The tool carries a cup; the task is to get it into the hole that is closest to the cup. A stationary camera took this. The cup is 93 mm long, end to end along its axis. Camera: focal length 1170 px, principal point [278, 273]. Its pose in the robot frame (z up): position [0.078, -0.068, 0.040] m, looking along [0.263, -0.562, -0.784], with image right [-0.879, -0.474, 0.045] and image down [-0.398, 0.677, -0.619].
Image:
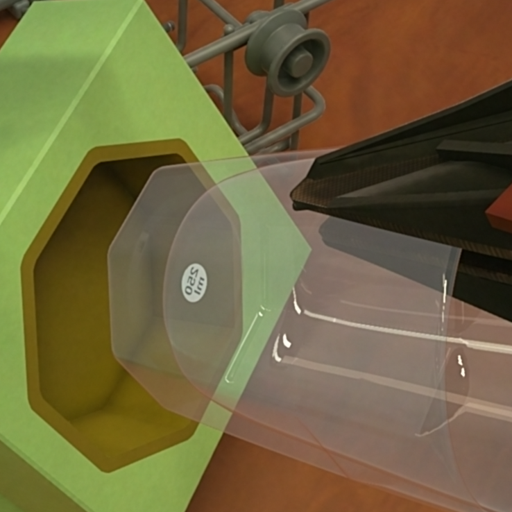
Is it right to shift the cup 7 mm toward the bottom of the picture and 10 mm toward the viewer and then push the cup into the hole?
Yes. It's already straight, so go ahead.
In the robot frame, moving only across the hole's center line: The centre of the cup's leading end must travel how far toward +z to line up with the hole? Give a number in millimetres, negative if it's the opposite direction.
3
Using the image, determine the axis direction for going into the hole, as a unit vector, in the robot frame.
[0.90, 0.00, -0.43]
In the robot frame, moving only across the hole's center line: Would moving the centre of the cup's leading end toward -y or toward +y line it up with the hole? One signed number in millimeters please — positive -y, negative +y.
-11
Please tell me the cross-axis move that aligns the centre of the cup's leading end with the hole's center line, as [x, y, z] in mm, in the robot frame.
[1.2, 11.3, 2.6]
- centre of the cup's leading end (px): [188, 282]
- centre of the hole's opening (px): [144, 302]
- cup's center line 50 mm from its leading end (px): [357, 302]
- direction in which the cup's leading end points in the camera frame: [-0.81, -0.09, 0.58]
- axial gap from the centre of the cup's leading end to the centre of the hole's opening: 5 mm
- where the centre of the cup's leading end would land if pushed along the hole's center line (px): [173, 280]
